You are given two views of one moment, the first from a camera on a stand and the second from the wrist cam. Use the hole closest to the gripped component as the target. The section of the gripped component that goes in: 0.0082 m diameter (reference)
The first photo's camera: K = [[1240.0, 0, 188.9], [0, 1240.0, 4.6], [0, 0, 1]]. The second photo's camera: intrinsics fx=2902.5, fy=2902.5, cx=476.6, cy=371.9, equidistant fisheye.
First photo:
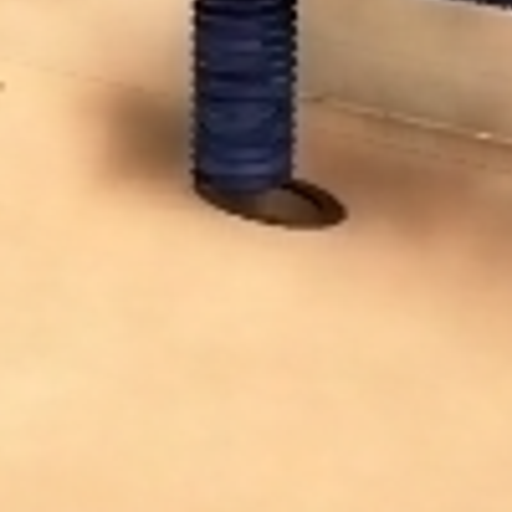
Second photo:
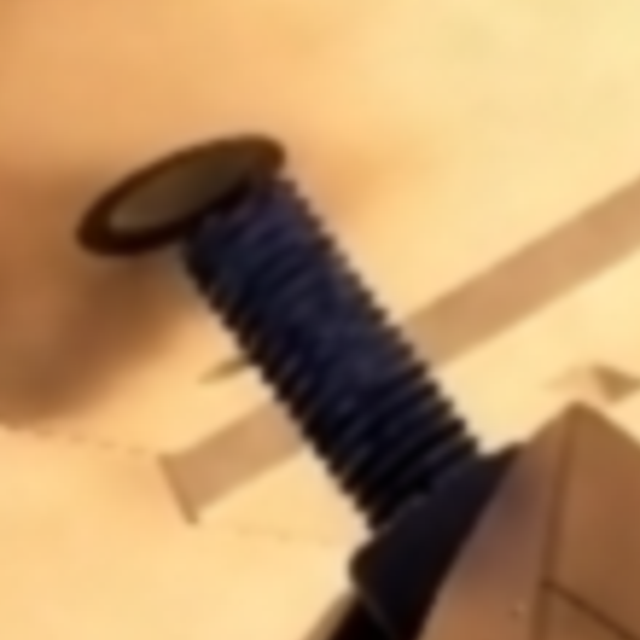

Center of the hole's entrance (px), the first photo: (269, 196)
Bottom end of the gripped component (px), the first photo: (242, 174)
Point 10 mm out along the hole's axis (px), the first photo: (293, 79)
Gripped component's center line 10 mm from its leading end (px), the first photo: (244, 56)
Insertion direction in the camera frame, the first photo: [-0.18, 0.96, 0.20]
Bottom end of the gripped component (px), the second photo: (234, 218)
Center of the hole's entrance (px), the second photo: (182, 197)
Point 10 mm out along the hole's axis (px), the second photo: (252, 351)
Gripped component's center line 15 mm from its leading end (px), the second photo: (384, 433)
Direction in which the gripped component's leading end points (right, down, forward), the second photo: [-0.57, -0.80, 0.16]
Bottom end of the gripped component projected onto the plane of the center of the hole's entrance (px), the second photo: (221, 191)
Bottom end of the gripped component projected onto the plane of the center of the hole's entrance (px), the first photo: (238, 195)

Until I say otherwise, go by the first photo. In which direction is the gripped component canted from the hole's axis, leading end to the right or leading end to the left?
Right

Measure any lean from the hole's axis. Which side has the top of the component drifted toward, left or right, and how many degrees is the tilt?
Left, 9°

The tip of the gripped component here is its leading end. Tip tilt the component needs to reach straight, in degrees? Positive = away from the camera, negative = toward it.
-7°

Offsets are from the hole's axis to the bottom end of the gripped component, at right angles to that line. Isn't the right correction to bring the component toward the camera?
No

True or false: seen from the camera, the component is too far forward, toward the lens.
True
